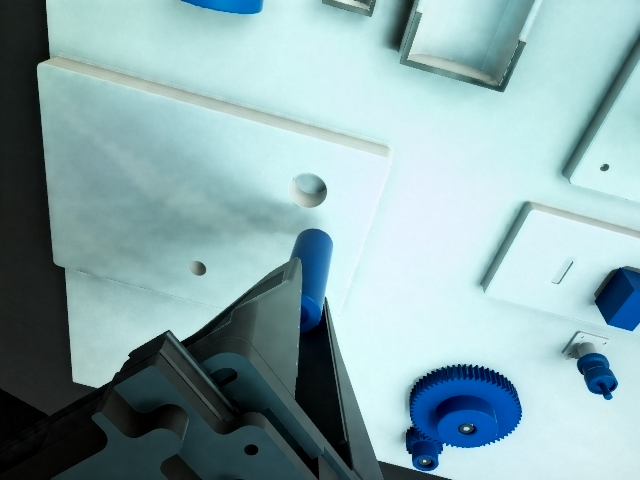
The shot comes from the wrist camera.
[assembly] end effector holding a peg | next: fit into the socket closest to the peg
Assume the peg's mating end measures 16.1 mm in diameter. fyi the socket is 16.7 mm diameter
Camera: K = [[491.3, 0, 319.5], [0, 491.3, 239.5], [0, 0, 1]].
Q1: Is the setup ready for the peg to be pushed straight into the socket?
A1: Not yet. Tilt the peg's back end 6° to the far side, pivoting on its leading end. Shift the peg 9.0 mm left and 13.8 mm to the near side. Then guide it straight in.
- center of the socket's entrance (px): (307, 190)
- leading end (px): (314, 245)
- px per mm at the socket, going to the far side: 2.0
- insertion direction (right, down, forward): [0.12, -0.54, 0.83]
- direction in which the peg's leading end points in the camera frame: [0.11, -0.45, 0.89]
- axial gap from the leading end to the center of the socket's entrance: 18.9 mm
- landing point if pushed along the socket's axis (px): (319, 222)
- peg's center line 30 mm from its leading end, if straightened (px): (303, 289)
